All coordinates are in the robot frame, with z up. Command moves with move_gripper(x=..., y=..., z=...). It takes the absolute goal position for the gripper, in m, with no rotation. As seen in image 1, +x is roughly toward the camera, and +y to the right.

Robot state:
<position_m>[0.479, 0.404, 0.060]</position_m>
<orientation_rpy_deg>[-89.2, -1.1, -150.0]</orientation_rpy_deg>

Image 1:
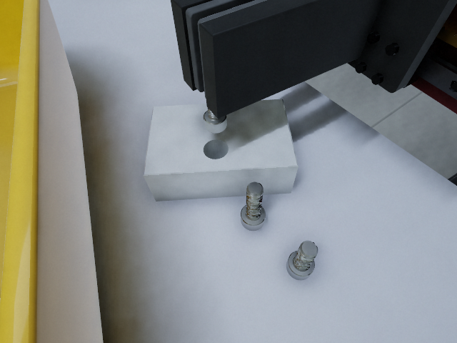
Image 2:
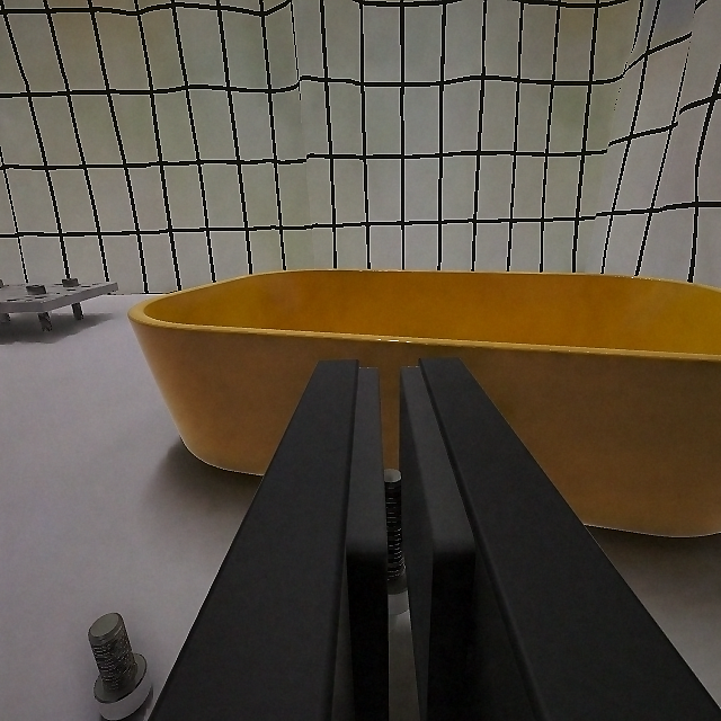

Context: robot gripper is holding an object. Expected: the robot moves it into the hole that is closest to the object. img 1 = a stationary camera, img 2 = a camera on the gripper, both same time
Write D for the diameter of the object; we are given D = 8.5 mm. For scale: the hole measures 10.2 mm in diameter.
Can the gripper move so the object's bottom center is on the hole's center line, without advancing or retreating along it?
move_gripper(x=0.484, y=0.403, z=0.060)

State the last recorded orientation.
[-89.2, -1.1, -150.0]

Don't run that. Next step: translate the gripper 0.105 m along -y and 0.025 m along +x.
move_gripper(x=0.504, y=0.299, z=0.060)
